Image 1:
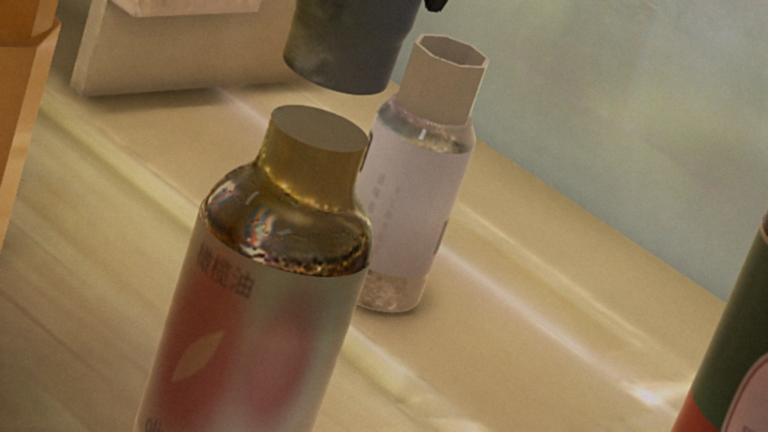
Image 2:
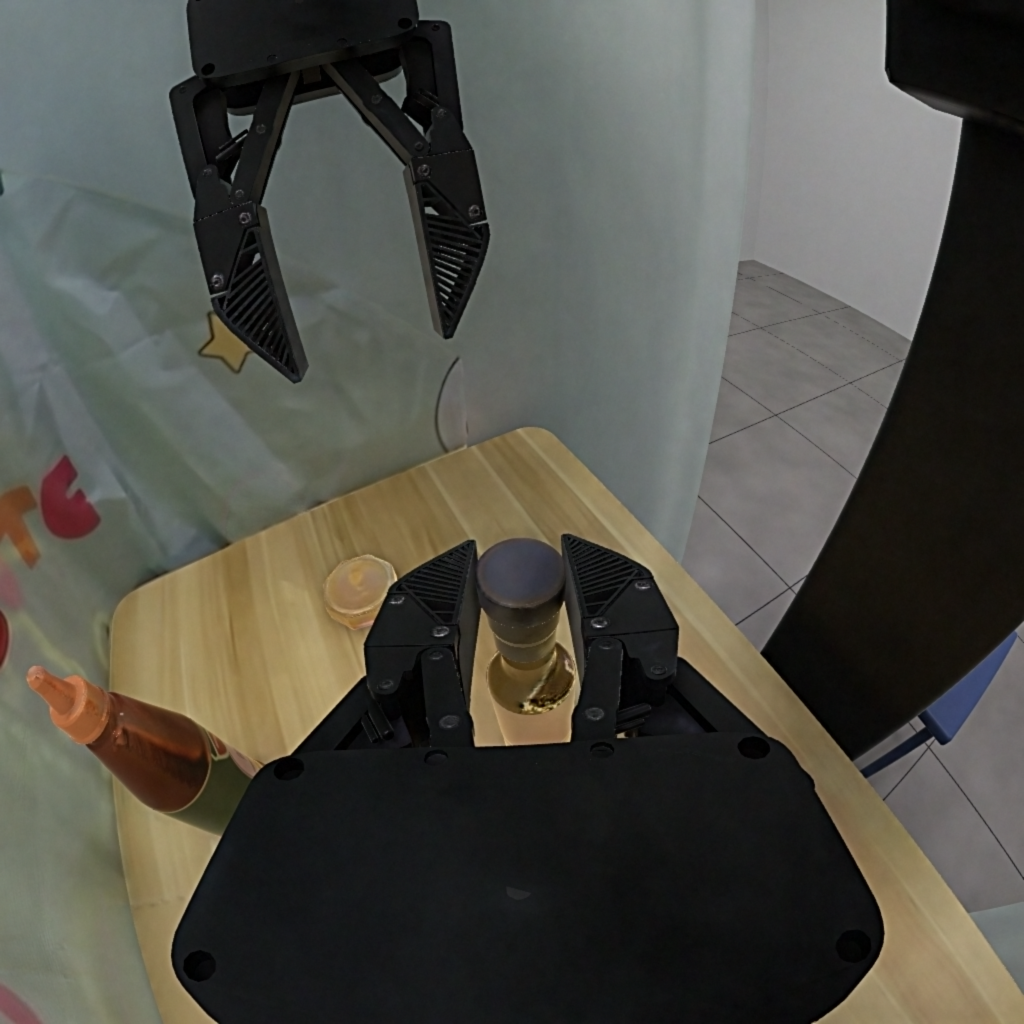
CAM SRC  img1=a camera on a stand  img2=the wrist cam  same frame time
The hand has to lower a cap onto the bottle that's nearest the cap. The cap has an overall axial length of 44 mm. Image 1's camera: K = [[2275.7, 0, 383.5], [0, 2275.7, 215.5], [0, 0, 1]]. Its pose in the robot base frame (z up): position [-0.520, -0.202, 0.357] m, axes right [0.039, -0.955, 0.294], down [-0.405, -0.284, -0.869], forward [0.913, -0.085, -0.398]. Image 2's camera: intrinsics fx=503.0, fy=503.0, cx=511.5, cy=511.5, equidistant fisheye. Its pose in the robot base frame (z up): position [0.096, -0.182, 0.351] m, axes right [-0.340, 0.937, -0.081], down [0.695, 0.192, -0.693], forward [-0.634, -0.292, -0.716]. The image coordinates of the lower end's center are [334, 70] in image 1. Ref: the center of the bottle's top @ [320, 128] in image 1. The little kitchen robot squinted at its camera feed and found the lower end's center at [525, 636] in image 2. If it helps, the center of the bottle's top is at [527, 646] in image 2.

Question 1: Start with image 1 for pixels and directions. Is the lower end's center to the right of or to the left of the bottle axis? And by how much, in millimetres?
left, 0.9 mm

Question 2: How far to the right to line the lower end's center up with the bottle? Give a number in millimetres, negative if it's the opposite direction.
0.9

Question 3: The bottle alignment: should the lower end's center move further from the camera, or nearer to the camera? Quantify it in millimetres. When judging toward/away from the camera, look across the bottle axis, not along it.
nearer, 2.9 mm

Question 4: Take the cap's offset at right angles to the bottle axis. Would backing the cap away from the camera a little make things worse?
Yes

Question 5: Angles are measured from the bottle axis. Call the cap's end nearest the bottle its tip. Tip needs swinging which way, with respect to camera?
Toward the camera.

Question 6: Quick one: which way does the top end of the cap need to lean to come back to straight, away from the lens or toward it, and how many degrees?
Away from the lens, 1.8°

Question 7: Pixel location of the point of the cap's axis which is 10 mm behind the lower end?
[346, 33]

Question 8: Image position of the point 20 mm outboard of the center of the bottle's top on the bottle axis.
[343, 54]

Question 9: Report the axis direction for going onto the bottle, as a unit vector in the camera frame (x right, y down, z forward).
[-0.29, 0.87, 0.40]

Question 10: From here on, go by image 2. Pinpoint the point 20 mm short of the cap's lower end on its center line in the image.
[522, 609]

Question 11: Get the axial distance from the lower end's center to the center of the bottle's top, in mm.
14.5 mm

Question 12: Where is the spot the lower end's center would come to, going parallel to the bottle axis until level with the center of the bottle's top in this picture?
[526, 651]

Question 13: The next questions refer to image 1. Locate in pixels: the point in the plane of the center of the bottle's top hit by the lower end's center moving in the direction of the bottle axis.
[318, 122]

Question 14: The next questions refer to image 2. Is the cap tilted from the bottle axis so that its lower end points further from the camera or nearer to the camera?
nearer

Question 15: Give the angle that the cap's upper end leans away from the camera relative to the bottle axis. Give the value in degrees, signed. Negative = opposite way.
1.6
